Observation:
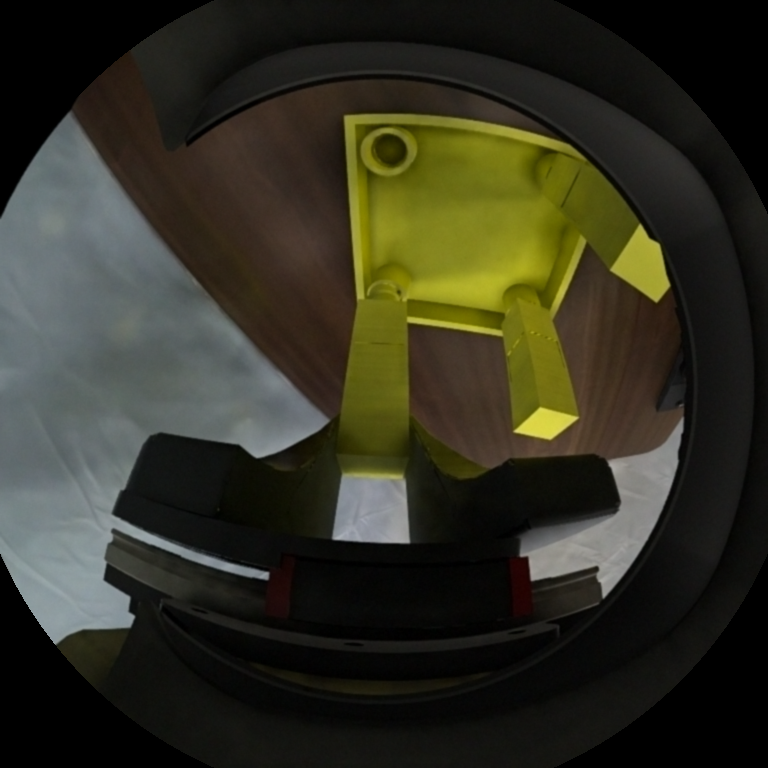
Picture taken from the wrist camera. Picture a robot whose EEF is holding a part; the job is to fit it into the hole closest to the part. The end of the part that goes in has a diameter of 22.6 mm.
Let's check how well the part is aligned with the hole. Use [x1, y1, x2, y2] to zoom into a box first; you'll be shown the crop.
[290, 230, 470, 410]
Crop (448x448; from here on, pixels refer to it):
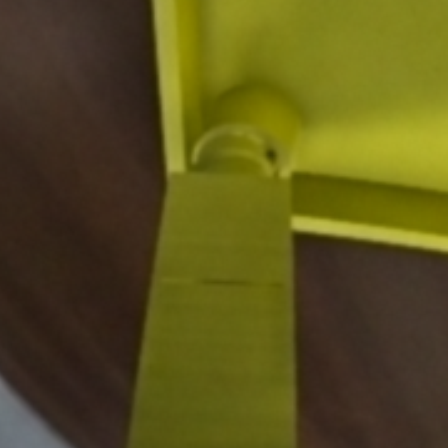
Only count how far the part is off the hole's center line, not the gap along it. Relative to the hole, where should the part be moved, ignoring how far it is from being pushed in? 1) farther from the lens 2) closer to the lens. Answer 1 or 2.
1
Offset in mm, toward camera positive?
15.1 mm
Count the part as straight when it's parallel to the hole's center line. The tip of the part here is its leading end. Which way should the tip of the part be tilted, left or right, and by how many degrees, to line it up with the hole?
Right, 8 degrees
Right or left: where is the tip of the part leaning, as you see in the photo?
left
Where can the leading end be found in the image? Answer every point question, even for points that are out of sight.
(231, 161)
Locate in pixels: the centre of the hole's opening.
(241, 165)
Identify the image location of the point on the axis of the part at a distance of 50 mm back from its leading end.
(223, 288)
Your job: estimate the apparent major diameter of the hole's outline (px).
78 px
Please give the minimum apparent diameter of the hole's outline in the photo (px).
61 px
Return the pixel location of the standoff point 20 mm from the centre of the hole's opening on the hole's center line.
(230, 203)
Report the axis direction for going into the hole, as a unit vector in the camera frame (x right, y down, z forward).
[0.18, -0.79, 0.59]
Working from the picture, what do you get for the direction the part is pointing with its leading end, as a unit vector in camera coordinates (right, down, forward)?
[0.04, -0.81, 0.58]
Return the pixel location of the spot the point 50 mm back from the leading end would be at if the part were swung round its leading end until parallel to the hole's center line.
(193, 283)
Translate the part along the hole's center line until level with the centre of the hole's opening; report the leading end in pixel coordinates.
(243, 125)
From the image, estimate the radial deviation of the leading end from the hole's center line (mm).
15.4 mm
